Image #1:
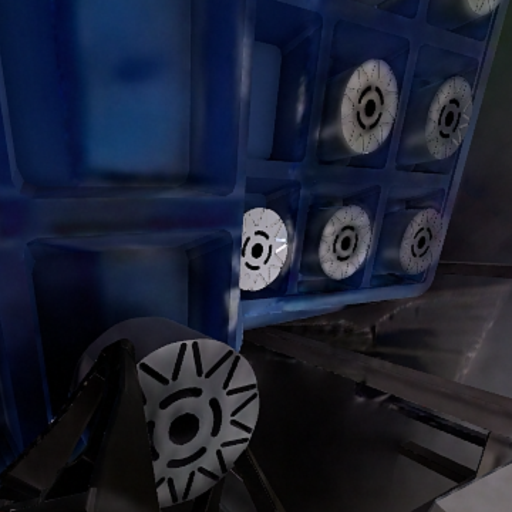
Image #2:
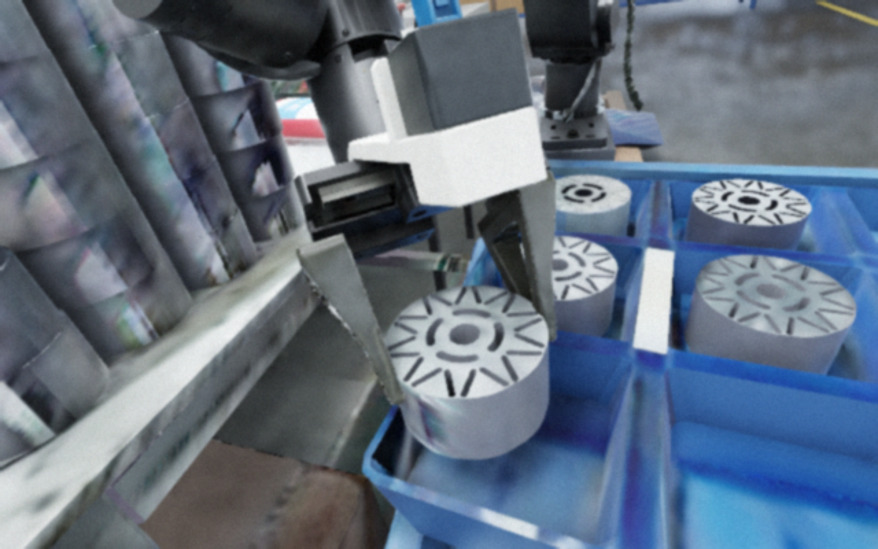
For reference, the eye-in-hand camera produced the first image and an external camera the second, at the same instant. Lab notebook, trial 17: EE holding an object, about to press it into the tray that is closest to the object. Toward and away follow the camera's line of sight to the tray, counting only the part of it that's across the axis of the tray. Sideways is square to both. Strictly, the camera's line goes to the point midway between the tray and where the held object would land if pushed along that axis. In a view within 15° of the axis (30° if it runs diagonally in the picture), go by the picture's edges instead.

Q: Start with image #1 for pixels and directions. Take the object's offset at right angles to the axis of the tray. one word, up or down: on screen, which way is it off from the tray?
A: down
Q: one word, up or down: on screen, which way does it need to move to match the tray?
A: up
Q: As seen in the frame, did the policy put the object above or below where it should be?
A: Below
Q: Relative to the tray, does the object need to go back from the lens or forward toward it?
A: Forward toward the lens, 11.7 mm.
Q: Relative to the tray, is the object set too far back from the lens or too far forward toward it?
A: Too far back from the lens, 11.7 mm.
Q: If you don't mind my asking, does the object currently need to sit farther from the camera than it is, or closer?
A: closer
